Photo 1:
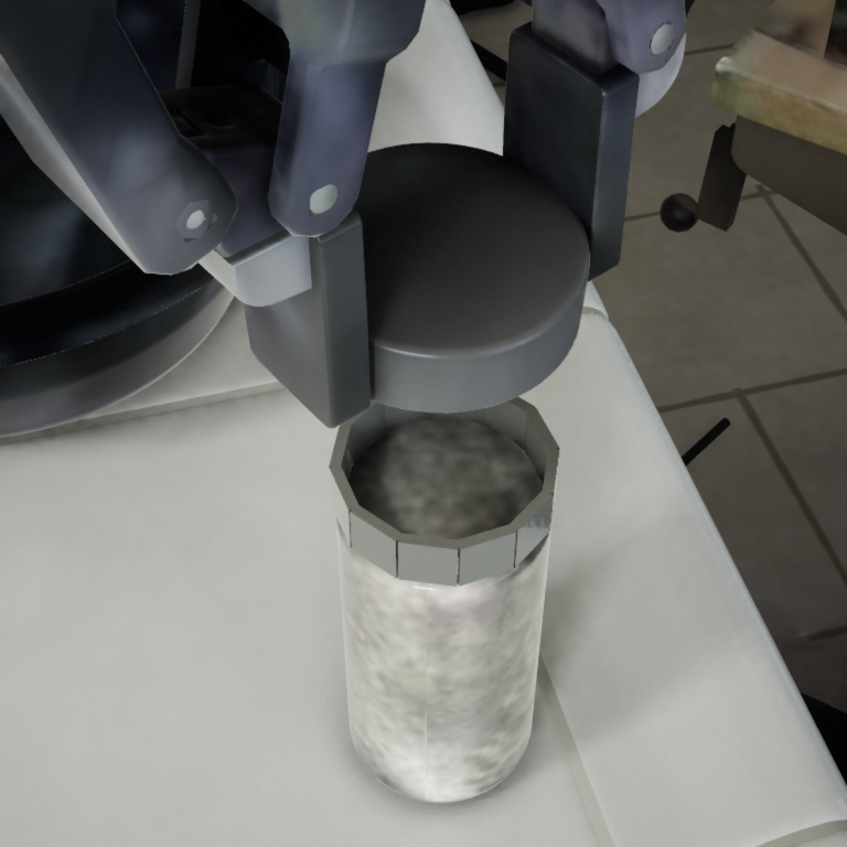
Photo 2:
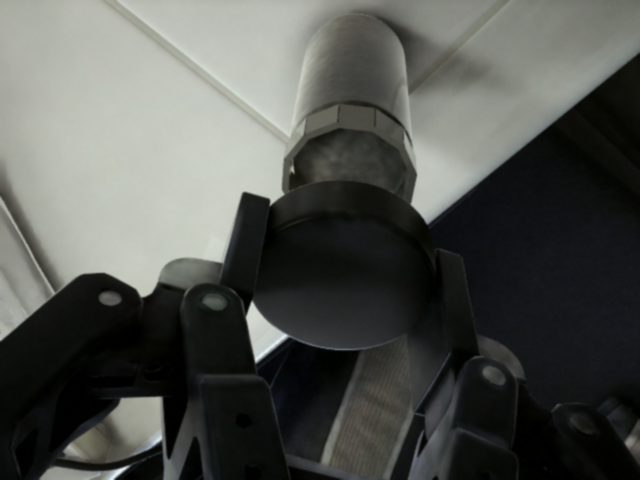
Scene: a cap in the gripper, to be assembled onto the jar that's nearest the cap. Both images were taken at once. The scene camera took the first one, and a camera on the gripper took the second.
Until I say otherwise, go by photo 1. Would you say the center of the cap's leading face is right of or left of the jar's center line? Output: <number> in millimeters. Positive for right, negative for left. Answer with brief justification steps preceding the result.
Leading end at (434, 300), jar at (445, 456)
Gap along the axis ≈ 36.0 mm
Pushed straight on, it lands at (434, 453)
Its miss has a component of 11.1 px left
Scale that way ≈ 5.82 px/mm
Offset = 11.1 / 5.82 = 1.9 mm
Final answer: -1.9
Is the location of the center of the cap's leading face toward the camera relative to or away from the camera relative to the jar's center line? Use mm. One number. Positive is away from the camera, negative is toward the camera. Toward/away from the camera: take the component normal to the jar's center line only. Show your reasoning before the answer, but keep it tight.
Photo 1: leading end at (434, 300), jar at (445, 456)
Photo 2: leading end at (343, 252), jar at (348, 182)
Let g be the gap along the axis, d the offset away from photo 1's camera, and s the offset to the right in photo 1
s ≈ -1.9 mm
In photo 1 it looks 24.1 mm out along the axis: 0.66 g + 0.75 d = 24.1
In photo 2 it looks 17.5 mm out along the axis: 0.53 g - 0.47 d + 0.7 s = 17.5
Solving: g = 36.0 mm, d = 0.5 mm
Final answer: 0.5
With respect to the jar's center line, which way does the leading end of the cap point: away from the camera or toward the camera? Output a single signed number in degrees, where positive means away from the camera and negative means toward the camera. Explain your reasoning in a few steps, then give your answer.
If it were straight, the cap would be seen about 47° from end-on
It's seen about 43° from end-on
Its tail end leans 47 - 43 = 4° toward the camera, so its leading end points away from the camera
Final answer: 4
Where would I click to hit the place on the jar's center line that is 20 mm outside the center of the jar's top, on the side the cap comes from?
(446, 375)
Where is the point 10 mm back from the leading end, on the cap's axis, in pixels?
(437, 255)
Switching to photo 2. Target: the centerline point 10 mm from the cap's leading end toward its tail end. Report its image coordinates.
(340, 280)
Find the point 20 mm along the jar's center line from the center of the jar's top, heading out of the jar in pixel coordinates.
(346, 222)
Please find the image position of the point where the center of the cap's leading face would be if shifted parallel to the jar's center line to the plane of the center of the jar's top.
(346, 176)
